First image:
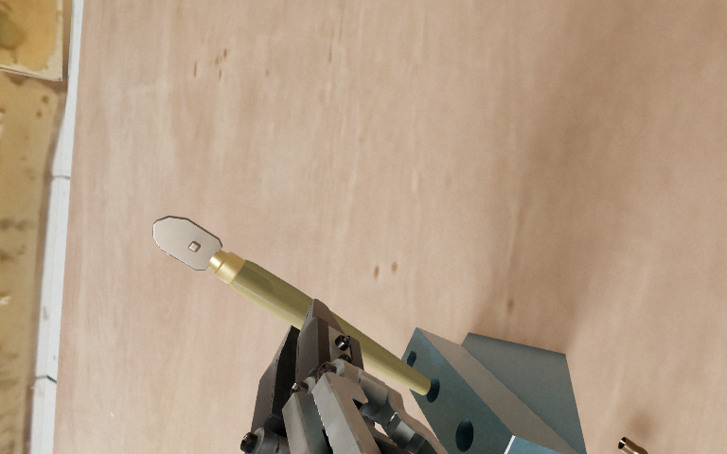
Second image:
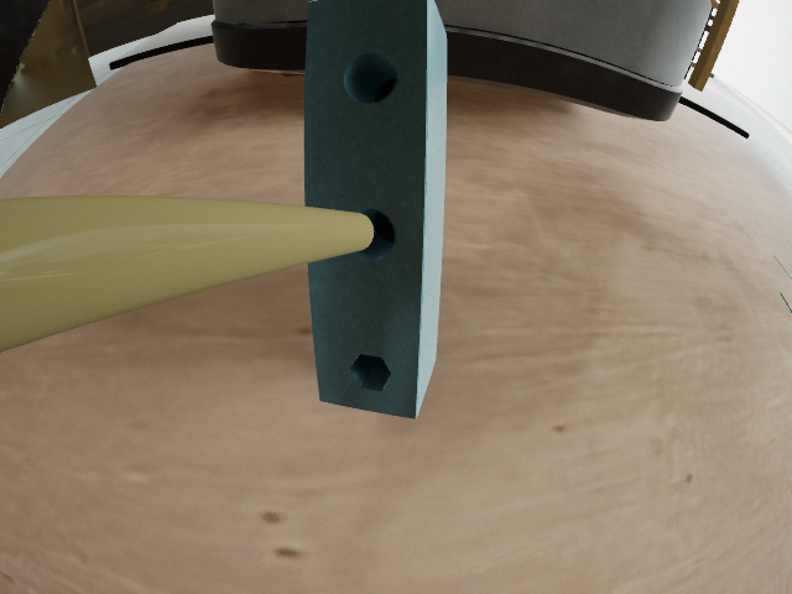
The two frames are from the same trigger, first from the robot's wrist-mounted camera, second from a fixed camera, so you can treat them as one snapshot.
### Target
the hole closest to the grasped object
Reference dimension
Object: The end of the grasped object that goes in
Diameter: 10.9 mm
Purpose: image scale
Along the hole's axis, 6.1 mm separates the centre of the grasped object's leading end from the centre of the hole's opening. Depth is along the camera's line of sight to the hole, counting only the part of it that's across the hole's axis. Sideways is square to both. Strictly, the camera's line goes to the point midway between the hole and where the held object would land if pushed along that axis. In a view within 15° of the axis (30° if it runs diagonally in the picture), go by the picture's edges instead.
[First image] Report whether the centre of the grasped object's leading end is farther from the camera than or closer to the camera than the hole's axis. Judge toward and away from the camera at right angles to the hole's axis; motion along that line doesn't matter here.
closer
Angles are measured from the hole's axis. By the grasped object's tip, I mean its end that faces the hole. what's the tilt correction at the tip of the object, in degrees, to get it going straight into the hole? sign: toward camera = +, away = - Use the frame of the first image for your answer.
+10.6°
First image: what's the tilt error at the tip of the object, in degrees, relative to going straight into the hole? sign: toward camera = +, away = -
-10.6°
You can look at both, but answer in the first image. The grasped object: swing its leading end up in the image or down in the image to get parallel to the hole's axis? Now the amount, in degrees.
up, 8.4°
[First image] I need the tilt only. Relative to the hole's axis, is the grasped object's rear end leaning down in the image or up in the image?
up
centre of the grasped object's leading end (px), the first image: [424, 386]
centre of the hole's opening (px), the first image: [433, 390]
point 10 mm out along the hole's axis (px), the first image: [416, 383]
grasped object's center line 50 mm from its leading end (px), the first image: [351, 342]
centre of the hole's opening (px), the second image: [368, 235]
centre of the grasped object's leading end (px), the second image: [357, 231]
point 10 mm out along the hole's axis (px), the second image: [353, 243]
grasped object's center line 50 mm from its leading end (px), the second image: [136, 251]
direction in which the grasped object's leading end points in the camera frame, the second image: [0.43, -0.18, 0.88]
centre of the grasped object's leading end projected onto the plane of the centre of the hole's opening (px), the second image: [366, 227]
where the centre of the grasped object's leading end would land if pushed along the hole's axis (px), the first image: [434, 390]
